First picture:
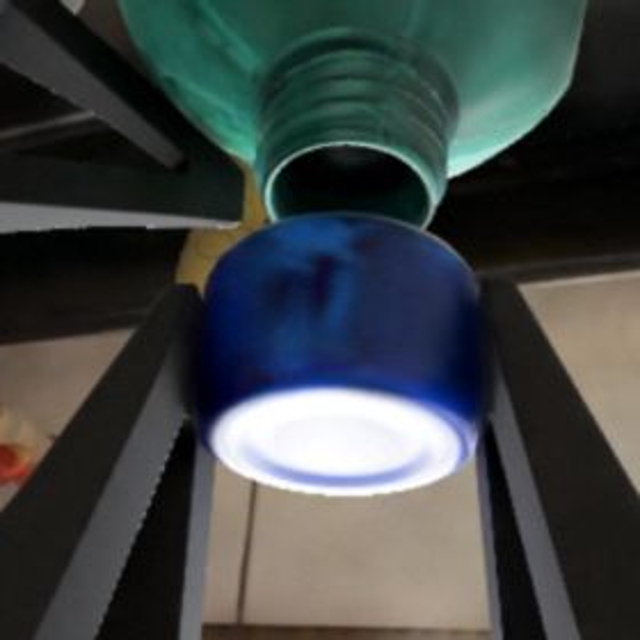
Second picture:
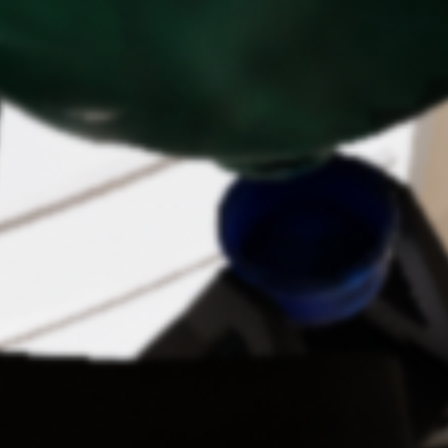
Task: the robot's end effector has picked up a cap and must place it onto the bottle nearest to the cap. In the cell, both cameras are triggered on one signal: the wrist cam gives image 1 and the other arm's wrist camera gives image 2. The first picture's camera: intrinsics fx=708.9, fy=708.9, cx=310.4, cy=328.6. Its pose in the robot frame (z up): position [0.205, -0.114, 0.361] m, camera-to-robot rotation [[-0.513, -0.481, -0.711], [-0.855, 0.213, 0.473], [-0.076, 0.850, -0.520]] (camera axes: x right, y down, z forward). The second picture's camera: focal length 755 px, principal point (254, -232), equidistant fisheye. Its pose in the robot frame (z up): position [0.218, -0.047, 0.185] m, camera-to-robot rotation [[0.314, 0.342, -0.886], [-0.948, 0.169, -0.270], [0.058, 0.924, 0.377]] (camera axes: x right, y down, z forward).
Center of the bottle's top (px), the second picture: (269, 121)
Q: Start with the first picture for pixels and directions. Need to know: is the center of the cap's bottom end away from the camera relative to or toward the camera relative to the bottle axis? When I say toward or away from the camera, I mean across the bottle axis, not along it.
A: Toward
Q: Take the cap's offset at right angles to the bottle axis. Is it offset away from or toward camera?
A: Toward
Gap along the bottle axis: 23.1 mm
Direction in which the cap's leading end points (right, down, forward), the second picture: [-0.10, -0.92, -0.37]
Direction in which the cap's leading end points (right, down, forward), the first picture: [0.05, -0.83, 0.55]
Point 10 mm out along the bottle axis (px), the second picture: (272, 155)
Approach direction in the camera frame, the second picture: [-0.06, -0.92, -0.38]
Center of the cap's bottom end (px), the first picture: (341, 302)
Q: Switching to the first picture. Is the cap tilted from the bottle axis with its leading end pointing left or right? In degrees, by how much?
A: Left, 1 degree
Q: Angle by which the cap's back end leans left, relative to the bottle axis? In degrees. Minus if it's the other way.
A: -1
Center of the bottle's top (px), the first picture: (348, 204)
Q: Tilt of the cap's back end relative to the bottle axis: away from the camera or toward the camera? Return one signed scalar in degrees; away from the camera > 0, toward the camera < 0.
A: -2
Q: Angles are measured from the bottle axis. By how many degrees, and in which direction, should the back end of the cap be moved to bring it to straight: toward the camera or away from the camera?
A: 2°, away from the camera
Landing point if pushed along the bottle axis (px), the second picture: (303, 140)
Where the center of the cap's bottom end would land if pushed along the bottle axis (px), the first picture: (349, 170)
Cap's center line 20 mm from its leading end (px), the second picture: (310, 262)
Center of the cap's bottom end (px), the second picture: (305, 213)
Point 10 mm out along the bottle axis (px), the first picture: (344, 256)
